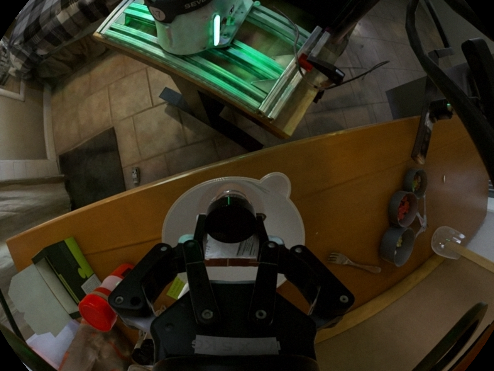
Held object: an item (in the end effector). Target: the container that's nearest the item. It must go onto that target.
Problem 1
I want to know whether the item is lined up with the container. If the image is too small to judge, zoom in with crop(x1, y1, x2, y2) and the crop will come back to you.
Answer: crop(180, 170, 280, 270)
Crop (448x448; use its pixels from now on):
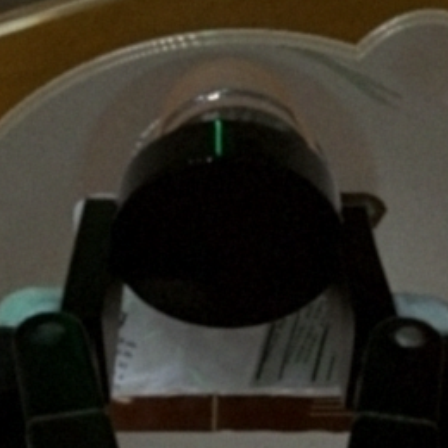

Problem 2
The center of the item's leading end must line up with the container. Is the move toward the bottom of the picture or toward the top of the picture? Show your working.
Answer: Leading end at (227, 210), container at (233, 177)
Gap along the axis ≈ 38.6 mm
Pushed straight on, it lands at (225, 167)
Its miss has a component of 10.5 px toward the top of the picture
Scale that way ≈ 4.03 px/mm
Offset = 10.5 / 4.03 = 2.6 mm
Answer: down

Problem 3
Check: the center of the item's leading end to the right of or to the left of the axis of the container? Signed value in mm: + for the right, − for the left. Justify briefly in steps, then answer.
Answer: Leading end at (227, 210), container at (233, 177)
Gap along the axis ≈ 38.6 mm
Pushed straight on, it lands at (225, 167)
Its miss has a component of 8.2 px to the left
Scale that way ≈ 4.13 px/mm
Offset = 8.2 / 4.13 = 2.0 mm
Answer: -2.0

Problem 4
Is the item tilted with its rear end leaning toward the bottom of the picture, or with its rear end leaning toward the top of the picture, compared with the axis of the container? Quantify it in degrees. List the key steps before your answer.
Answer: Leading end at (227, 210)
10 mm back along its center line: (227, 244)
If it were straight, that would be at (228, 224)
The difference has a component of 21.5 px toward the bottom of the picture
At about 5.05 px/mm, that's 21.5 / 5.05 = 4.3 mm
Its rear end leans asin(4.3 / 10) = 25° that way, so its leading end points toward the top of the picture
Answer: down, 25°

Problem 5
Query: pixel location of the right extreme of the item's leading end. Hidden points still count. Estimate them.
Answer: (339, 209)

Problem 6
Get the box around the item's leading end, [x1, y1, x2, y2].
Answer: [115, 118, 339, 288]

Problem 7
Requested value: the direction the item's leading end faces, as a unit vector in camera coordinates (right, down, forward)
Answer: [-0.07, -0.53, 0.85]

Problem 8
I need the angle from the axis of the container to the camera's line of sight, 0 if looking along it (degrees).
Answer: 14°

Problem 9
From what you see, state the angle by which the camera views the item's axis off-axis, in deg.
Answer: 41°
